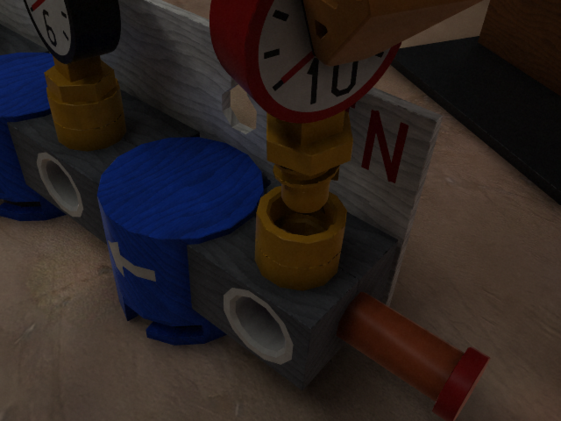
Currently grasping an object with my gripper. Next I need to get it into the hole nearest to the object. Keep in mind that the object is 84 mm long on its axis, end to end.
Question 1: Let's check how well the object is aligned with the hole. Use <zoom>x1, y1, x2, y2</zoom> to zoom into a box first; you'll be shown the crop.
<zoom>180, 0, 440, 260</zoom>
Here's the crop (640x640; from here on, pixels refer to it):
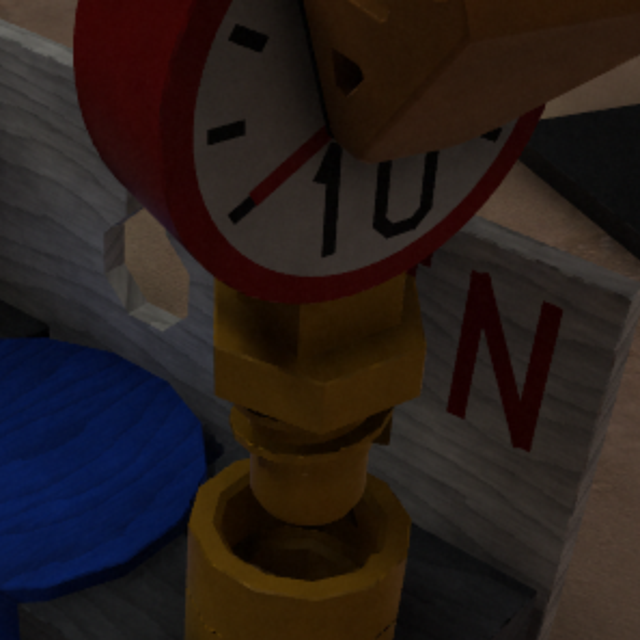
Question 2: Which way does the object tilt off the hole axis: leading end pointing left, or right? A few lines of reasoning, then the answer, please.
Leading end at (306, 491)
30 mm back along its center line: (318, 302)
If it were straight, that would be at (327, 293)
The difference has a component of 8.5 px left
At about 8.63 px/mm, that's 8.5 / 8.63 = 1.0 mm
Its upper end leans asin(1.0 / 30) = 2° that way, so its leading end points right
Answer: Right
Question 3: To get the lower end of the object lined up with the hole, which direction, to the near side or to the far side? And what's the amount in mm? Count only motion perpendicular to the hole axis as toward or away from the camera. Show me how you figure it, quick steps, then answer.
Leading end at (306, 491), hole at (300, 519)
Gap along the axis ≈ 4.7 mm
Pushed straight in, it lands at (303, 518)
Its miss has a component of 2.0 px to the far side
Scale that way ≈ 4.94 px/mm
Offset = 2.0 / 4.94 = 0.4 mm
Answer: Near side, 0.4 mm
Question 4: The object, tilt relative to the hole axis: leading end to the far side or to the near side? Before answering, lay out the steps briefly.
Leading end at (306, 491)
30 mm back along its center line: (318, 302)
If it were straight, that would be at (327, 293)
The difference has a component of 8.9 px to the near side
At about 4.62 px/mm, that's 8.9 / 4.62 = 1.9 mm
Its upper end leans asin(1.9 / 30) = 4° that way, so its leading end points to the far side
Answer: Far side
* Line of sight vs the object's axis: 47°
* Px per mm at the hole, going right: 7.5
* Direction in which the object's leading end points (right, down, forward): [-0.01, 0.71, 0.70]
